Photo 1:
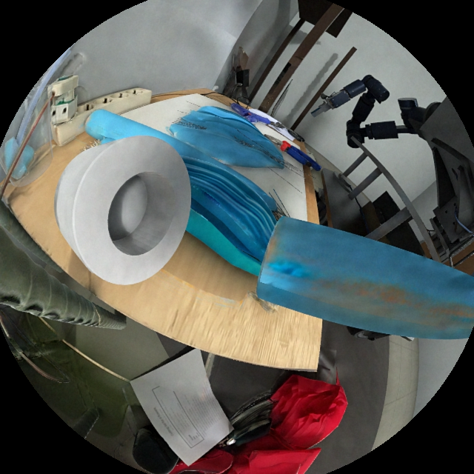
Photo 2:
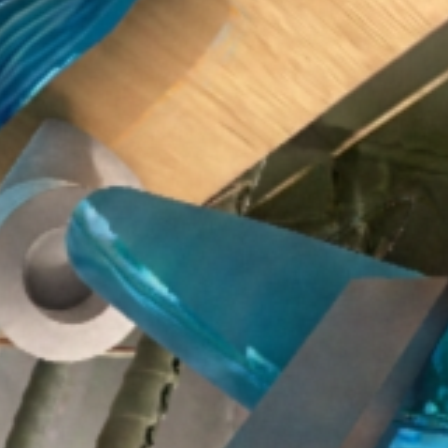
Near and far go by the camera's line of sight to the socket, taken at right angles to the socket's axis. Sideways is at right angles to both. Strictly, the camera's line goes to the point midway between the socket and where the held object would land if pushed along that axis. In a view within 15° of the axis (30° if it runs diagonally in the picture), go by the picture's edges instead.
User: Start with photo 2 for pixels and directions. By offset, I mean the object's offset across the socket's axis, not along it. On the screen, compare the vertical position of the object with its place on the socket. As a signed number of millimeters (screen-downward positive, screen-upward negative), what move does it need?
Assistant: +19.0 mm
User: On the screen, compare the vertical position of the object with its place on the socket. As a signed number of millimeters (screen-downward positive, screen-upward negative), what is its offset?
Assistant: -19.0 mm
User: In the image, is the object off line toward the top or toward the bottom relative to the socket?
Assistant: Toward the top
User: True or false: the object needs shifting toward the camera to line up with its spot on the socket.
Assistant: False
